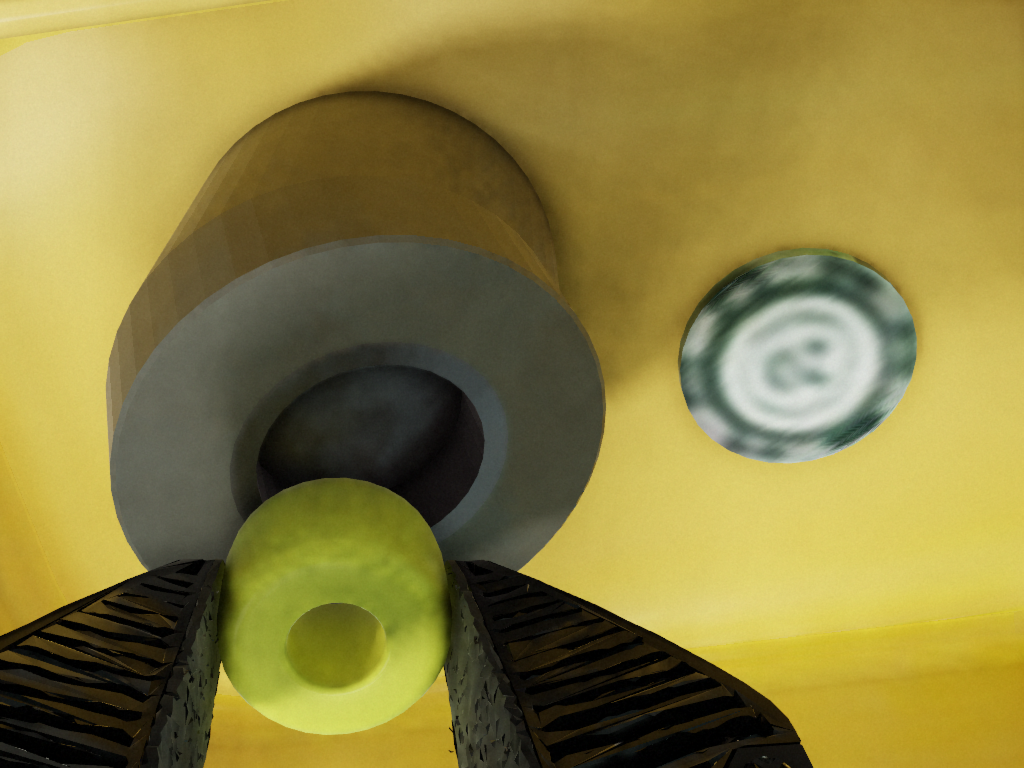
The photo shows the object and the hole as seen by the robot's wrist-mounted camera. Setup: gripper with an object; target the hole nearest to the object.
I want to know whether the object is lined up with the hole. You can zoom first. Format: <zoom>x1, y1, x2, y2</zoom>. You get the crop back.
<zoom>20, 188, 600, 768</zoom>
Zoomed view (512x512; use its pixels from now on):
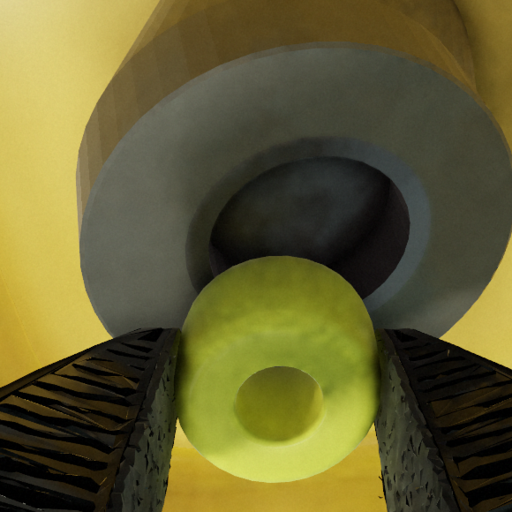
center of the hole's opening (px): (312, 242)
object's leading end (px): (278, 331)
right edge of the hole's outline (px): (408, 211)
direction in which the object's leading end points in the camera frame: [-0.14, -0.37, 0.92]
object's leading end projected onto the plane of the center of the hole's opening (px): (271, 307)
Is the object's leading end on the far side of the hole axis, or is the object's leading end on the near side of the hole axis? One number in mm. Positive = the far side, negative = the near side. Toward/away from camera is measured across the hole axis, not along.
9.9
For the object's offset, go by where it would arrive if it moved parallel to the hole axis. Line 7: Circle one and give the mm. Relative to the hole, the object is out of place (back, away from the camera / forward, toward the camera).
Back, away from the camera, 9.9 mm
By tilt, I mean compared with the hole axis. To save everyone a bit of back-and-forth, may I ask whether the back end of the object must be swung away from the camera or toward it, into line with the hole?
Away
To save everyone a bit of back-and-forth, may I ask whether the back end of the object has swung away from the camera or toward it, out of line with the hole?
Toward
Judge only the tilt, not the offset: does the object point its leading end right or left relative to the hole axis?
right
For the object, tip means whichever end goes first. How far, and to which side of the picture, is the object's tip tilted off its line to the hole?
6.6° to the right
